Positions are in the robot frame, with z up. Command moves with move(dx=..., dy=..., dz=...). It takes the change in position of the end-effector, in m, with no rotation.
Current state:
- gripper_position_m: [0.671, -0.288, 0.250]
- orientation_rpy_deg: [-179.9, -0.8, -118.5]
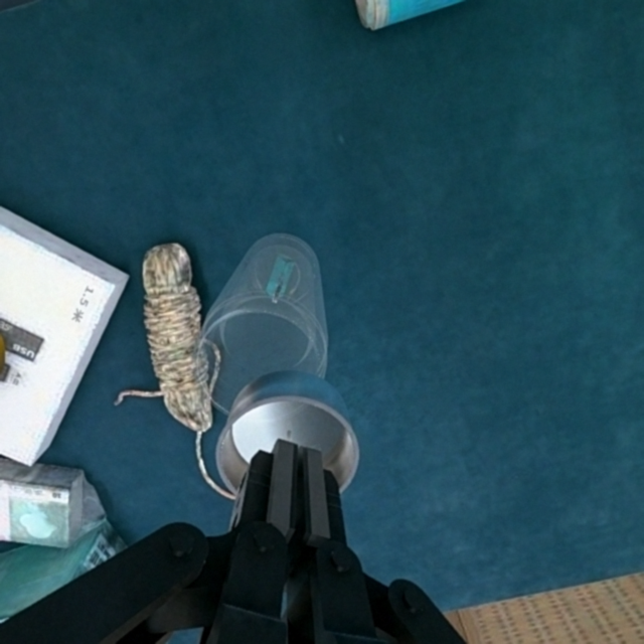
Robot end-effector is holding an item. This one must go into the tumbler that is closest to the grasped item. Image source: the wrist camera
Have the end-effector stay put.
move(dx=0.000, dy=0.000, dz=0.000)
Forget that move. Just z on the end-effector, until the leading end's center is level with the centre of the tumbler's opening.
move(dx=0.000, dy=0.000, dz=-0.032)
